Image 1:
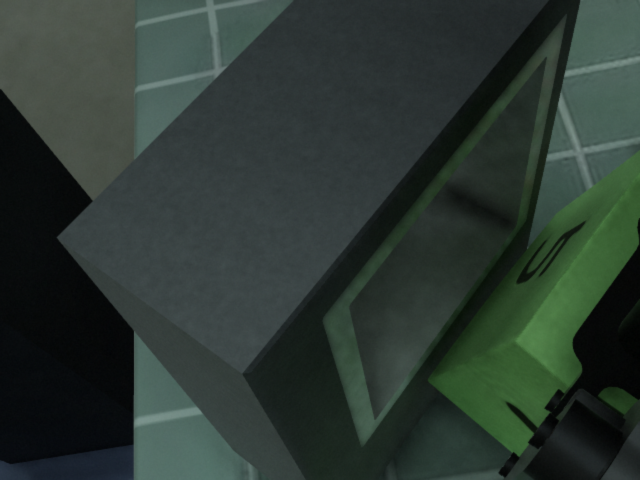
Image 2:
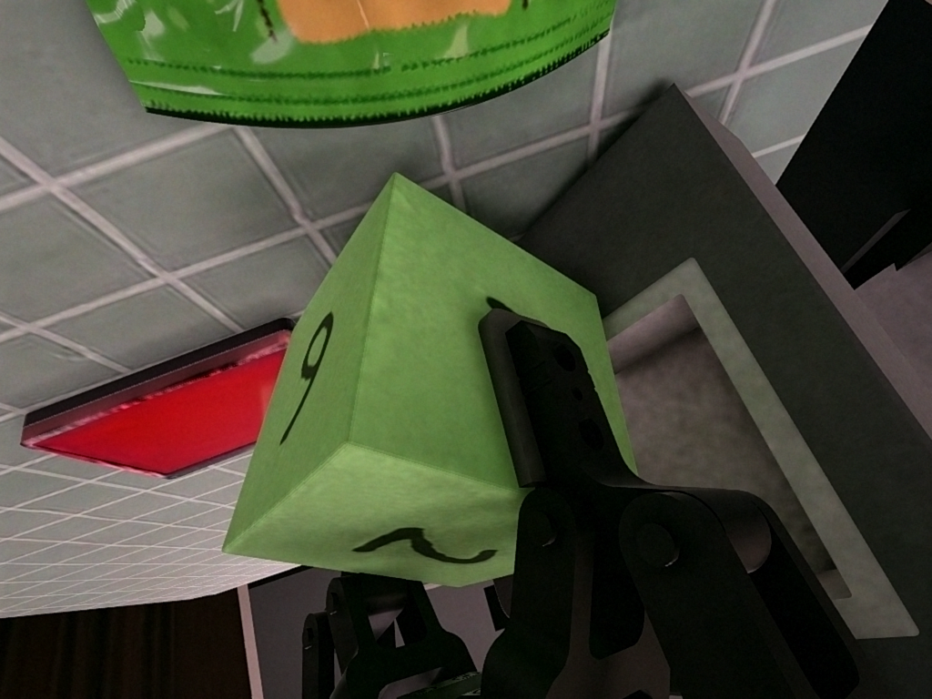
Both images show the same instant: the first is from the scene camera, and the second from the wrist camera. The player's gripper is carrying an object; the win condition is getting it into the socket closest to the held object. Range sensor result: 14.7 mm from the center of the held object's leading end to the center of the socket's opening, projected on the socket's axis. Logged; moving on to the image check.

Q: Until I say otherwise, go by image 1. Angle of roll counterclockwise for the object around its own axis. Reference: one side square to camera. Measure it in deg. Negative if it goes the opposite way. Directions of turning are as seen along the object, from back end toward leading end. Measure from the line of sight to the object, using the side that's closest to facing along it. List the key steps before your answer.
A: Across its leading end, its midline runs from [459, 361] to [608, 168]
Square to the camera, that would run from [450, 359] to [630, 155]
So it's rolled about 27° clockwise
Answer: -27

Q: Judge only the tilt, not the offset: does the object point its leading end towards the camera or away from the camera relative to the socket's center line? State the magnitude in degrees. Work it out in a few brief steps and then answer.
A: If it were straight, the object would be seen about 81° from end-on
It's seen about 97° from end-on
Its back end leans 97 - 81 = 16° away from the camera, so its leading end points towards the camera
Answer: towards, 16 degrees

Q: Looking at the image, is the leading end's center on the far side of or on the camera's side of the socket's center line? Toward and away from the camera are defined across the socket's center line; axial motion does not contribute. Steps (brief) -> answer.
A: Image 1: leading end at [537, 260], socket at [452, 256]
Image 2: leading end at [529, 442], socket at [627, 471]
Let g be the gap along the axis, d the offset away from image 1's camera, and s the offset downward in image 1
s ≈ -9.8 mm
In image 1 it looks 19.9 mm out along the axis: 0.97 g + 0.24 d + 0.01 s = 19.9
In image 2 it looks -13.4 mm across the axis (down is positive): -0.82 d - 0.58 s = -13.4
Solving: g = 14.9 mm, d = 23.3 mm
Answer: far side

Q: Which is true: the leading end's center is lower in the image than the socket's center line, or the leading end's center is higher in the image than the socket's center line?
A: higher

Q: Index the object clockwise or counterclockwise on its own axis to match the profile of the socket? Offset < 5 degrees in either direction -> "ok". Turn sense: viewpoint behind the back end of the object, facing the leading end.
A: ok
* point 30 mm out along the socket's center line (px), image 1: [563, 319]
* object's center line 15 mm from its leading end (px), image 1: [582, 296]
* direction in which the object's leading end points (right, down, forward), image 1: [-0.76, -0.64, 0.10]
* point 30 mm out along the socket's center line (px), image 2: [558, 483]
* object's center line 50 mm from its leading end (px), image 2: [387, 390]
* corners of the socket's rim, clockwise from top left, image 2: [509, 403], [682, 292], [854, 599], [579, 625]
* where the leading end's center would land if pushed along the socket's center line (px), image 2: [560, 439]
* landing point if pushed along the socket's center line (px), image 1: [489, 233]

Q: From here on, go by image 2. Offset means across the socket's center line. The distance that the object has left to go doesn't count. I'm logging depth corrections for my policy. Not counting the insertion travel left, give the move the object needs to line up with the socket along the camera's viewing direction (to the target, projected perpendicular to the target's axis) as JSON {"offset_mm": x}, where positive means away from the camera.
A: {"offset_mm": -22.4}

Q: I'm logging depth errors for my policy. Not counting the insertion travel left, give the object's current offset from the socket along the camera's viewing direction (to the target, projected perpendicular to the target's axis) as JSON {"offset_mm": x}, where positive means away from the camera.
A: {"offset_mm": 22.4}

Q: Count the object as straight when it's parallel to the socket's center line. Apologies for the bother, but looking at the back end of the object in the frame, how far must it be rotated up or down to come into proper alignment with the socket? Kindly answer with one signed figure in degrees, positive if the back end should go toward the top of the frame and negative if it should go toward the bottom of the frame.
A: -19°

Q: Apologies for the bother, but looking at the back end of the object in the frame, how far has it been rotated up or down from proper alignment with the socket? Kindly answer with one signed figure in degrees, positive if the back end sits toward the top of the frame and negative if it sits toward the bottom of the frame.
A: +19°
